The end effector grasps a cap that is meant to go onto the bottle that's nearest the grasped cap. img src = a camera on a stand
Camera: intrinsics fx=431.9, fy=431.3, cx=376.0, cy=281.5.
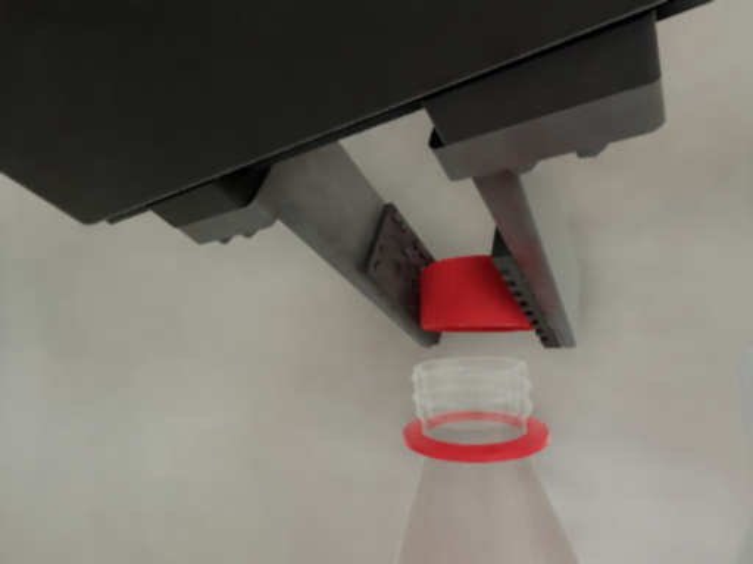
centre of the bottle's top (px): (468, 365)
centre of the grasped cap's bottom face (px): (480, 329)
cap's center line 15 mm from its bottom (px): (478, 272)
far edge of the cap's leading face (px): (479, 332)
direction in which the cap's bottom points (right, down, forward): [-0.01, 0.98, -0.17]
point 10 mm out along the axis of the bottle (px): (465, 321)
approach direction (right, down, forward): [0.07, 1.00, -0.03]
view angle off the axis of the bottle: 80°
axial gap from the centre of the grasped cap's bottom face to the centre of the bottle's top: 6.9 mm
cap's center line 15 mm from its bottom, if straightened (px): (475, 271)
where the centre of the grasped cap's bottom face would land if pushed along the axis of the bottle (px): (482, 355)
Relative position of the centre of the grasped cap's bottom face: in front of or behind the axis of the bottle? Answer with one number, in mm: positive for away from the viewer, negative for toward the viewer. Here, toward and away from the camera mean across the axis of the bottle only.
13.5
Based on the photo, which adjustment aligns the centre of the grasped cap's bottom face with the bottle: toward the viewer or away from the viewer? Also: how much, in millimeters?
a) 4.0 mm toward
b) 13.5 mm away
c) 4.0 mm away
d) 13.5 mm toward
d
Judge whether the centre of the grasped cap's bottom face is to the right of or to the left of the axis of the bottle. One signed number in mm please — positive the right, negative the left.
3.5
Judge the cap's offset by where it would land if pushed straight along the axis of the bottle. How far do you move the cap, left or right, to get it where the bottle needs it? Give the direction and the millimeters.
3.5 mm left
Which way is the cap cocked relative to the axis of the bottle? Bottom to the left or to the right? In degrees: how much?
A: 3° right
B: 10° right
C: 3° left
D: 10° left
C
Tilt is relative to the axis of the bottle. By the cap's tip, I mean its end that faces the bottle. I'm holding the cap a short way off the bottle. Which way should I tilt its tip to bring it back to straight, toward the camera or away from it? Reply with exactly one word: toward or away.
away
